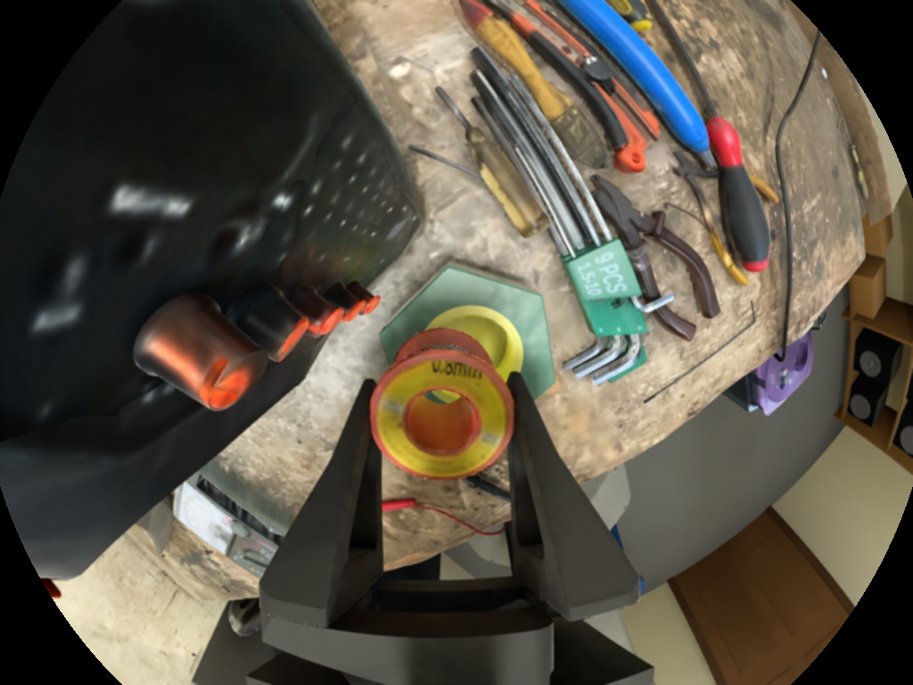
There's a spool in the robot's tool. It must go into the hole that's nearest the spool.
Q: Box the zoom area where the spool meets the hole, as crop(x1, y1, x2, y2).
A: crop(310, 230, 580, 500)
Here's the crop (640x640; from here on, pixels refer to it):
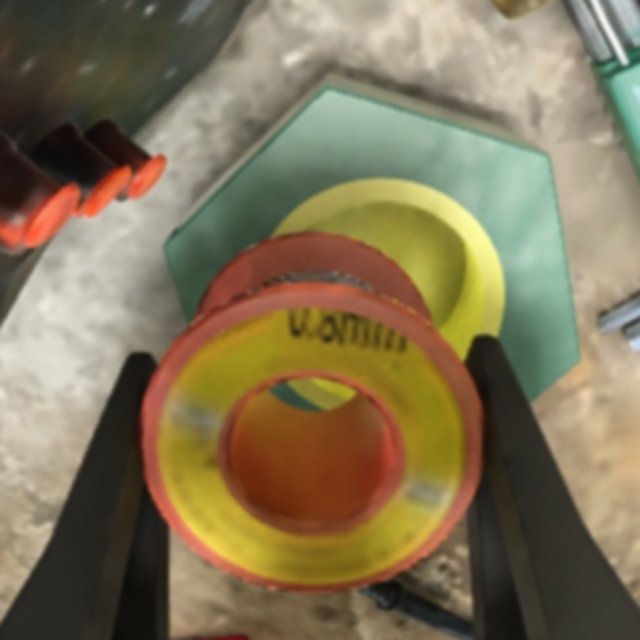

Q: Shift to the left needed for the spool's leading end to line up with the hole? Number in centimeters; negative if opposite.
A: -1.38

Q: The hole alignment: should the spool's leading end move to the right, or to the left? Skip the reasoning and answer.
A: Right

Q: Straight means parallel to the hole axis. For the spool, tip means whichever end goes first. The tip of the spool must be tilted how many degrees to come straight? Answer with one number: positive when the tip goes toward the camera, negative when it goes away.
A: +6°

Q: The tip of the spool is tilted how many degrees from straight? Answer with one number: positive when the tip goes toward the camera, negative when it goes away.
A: -6°

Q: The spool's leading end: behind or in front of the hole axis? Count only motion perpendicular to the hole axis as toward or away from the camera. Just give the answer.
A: In front

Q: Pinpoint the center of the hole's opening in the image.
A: (380,306)

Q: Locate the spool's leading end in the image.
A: (313,354)

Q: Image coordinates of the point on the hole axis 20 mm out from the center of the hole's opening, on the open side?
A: (385,342)

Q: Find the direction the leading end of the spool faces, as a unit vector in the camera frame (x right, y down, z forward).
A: [-0.02, -0.20, 0.98]

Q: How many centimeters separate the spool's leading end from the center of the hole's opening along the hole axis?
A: 2.90 cm

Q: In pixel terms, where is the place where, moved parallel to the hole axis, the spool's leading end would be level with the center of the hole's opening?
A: (317,301)

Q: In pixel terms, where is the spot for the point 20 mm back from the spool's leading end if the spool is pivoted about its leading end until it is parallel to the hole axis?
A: (310,404)

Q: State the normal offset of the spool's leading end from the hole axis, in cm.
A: 1.39
